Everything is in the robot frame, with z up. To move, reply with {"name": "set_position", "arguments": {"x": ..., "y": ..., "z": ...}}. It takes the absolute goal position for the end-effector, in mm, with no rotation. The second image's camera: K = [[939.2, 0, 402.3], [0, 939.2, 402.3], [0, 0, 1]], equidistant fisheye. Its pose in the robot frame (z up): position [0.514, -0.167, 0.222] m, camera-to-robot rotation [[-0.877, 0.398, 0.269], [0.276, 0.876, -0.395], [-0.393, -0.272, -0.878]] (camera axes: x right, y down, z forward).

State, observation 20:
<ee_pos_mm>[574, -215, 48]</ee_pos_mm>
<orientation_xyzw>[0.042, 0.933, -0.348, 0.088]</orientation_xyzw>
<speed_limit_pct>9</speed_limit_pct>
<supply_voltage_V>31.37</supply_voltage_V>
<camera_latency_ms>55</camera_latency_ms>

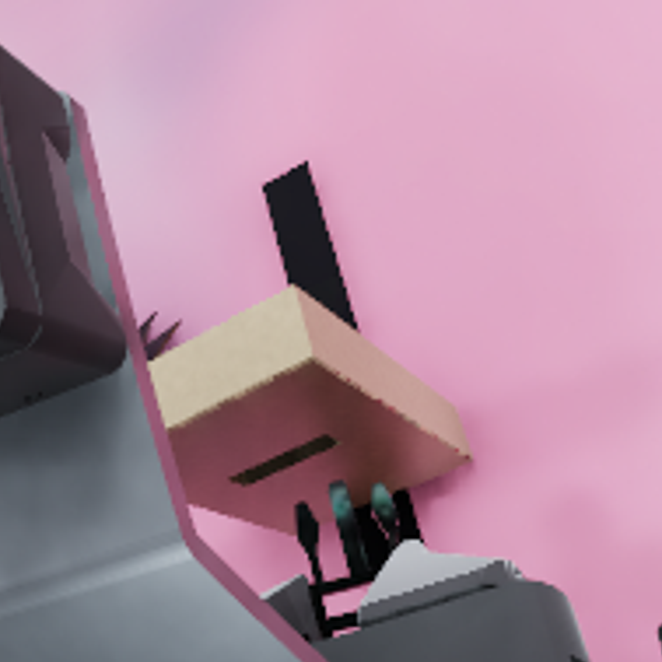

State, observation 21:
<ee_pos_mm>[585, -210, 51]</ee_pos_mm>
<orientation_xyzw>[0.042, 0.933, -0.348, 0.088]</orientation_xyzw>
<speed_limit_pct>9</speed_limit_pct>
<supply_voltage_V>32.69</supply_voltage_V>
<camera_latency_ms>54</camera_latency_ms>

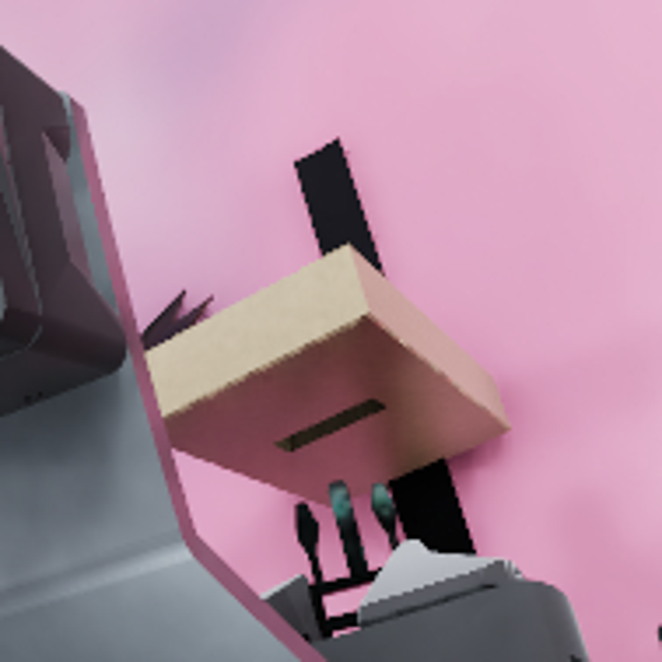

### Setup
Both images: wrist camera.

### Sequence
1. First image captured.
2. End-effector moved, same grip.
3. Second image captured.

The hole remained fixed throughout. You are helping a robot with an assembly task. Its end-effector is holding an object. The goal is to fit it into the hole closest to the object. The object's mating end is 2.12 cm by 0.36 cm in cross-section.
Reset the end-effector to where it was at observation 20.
{"name": "set_position", "arguments": {"x": 574, "y": -215, "z": 48}}
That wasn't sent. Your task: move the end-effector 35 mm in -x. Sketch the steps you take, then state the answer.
Now at [585, -210, 51]
Move by [-35, 0, 0]
x: 585 - 35 = 550
y: -210 + 0 = -210
z: 51 + 0 = 51
Answer: {"name": "set_position", "arguments": {"x": 550, "y": -210, "z": 51}}
